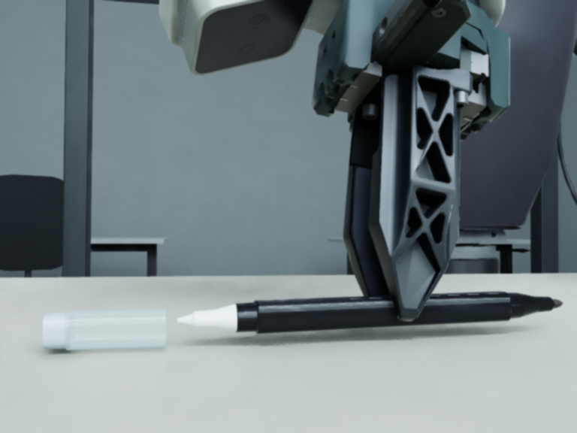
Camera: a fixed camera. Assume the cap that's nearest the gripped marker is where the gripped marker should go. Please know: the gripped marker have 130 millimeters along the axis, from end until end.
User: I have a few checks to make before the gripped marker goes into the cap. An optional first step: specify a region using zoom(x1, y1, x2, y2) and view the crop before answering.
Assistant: zoom(130, 260, 280, 410)
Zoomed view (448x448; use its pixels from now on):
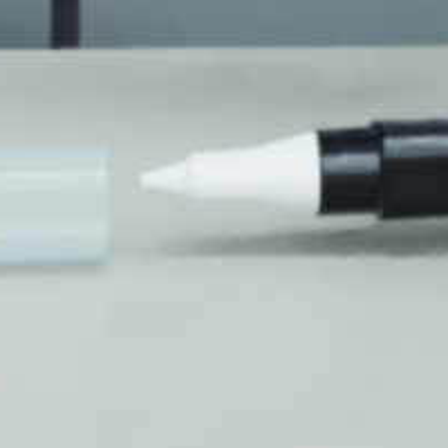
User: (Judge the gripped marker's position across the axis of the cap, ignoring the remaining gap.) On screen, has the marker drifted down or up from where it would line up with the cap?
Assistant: Up
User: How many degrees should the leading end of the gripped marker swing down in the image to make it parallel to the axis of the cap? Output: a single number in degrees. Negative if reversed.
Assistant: -1.3
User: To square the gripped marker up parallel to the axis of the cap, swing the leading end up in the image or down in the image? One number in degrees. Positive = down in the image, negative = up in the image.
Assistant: -1.3
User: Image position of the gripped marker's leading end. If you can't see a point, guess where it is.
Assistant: [136, 181]
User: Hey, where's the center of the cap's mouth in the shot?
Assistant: [108, 202]
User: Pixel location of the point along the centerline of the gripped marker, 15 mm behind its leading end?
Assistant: [291, 174]
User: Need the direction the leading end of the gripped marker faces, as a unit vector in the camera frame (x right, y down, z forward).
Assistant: [-0.97, 0.00, -0.23]
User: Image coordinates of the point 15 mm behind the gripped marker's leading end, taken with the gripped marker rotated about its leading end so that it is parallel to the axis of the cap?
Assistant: [291, 177]
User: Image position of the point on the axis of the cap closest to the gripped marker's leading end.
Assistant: [136, 202]
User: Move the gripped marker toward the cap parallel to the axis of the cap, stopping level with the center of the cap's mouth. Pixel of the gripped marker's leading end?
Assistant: [108, 181]
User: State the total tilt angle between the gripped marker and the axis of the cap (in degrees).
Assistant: 1.7
